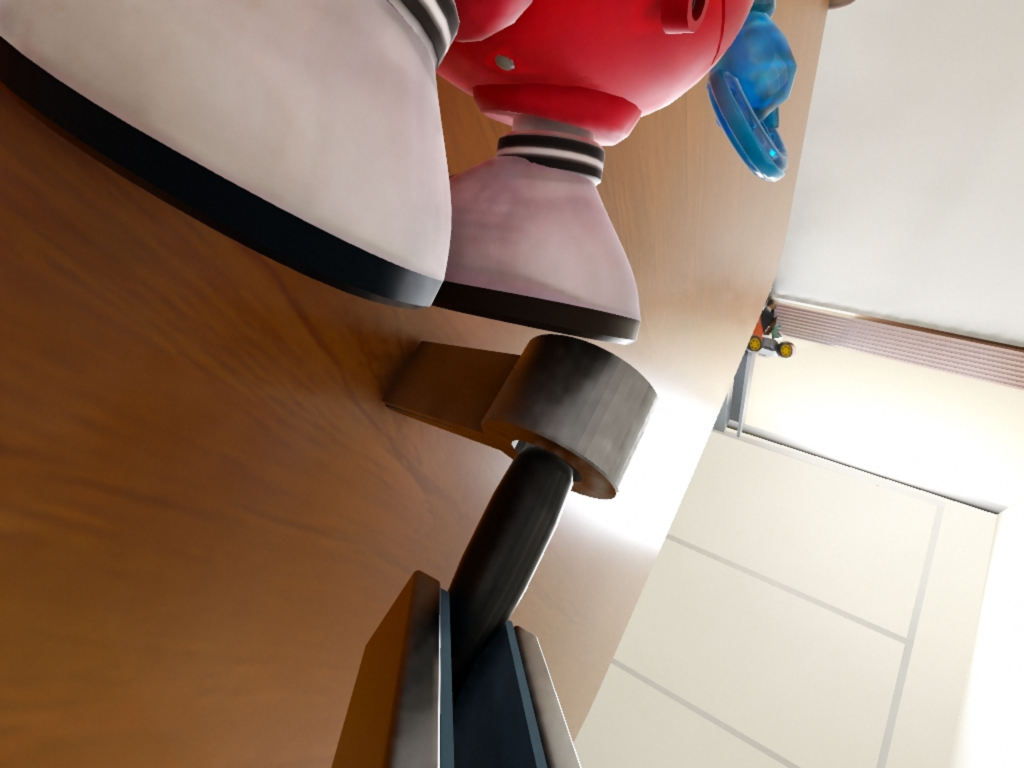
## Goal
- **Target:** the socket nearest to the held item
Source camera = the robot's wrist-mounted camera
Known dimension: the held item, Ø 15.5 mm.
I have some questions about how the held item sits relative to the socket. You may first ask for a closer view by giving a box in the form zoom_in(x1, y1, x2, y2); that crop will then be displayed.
zoom_in(360, 368, 760, 768)
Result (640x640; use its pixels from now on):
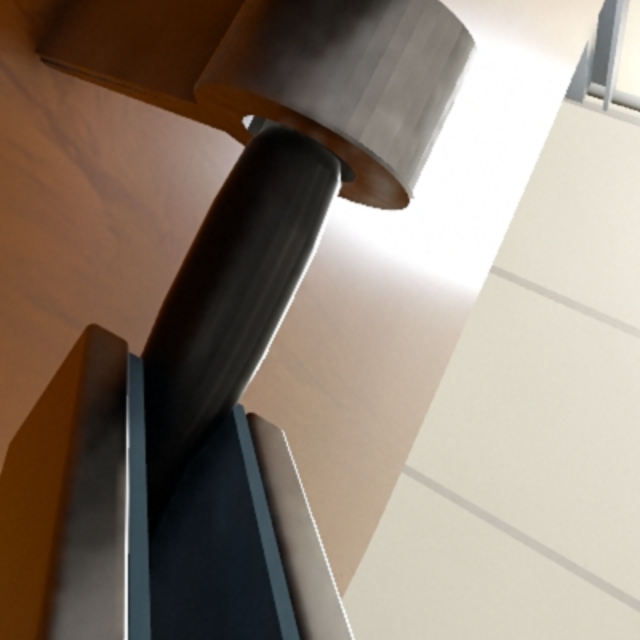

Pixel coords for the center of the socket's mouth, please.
(298, 149)

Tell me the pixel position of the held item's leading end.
(306, 139)

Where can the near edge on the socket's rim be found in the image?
(306, 135)

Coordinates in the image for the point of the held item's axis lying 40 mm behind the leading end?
(172, 412)

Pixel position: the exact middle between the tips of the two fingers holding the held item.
(149, 440)

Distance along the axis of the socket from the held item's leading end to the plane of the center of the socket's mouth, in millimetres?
1.5 mm

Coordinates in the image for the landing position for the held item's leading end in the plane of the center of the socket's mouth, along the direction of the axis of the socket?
(311, 130)

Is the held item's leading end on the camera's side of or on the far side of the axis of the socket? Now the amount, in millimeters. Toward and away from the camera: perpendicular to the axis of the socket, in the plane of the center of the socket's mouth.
camera's side, 13.7 mm

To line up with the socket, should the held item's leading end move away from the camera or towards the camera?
away

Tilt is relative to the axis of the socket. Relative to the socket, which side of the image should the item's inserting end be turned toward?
Right
